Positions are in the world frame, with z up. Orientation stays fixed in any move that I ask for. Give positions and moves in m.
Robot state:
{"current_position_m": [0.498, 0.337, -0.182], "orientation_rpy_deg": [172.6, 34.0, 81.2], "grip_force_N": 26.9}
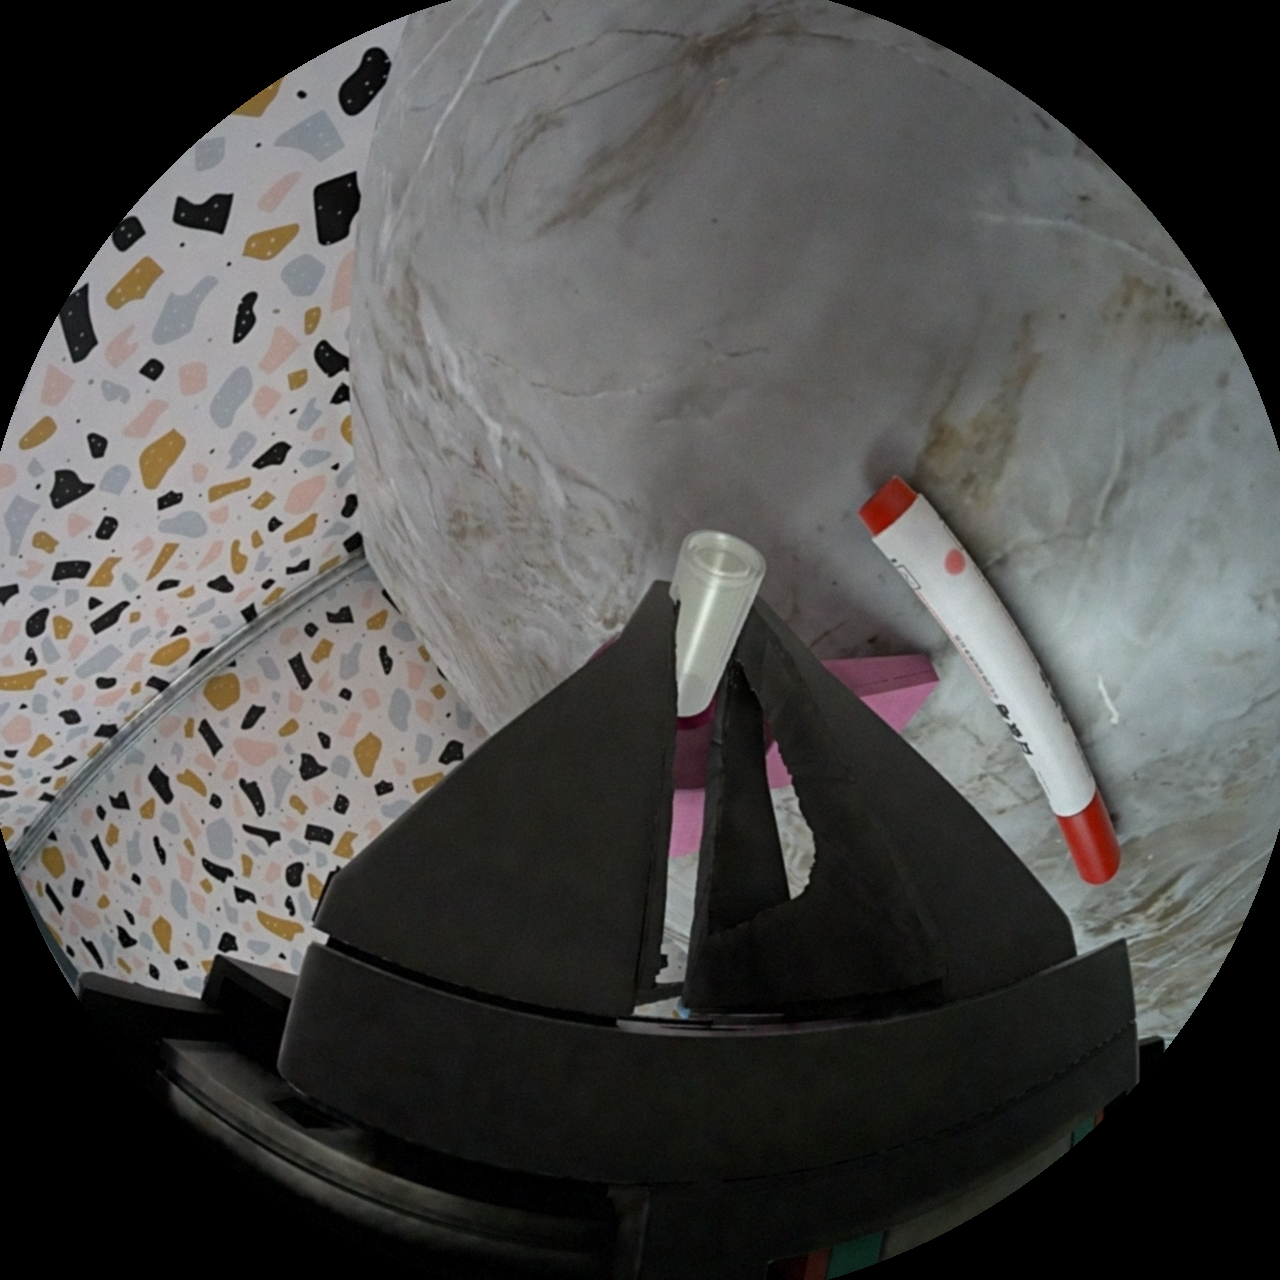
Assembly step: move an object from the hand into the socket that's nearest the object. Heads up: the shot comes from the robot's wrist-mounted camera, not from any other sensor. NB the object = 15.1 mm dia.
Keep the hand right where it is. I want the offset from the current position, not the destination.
[0.000, 0.000, 0.000]
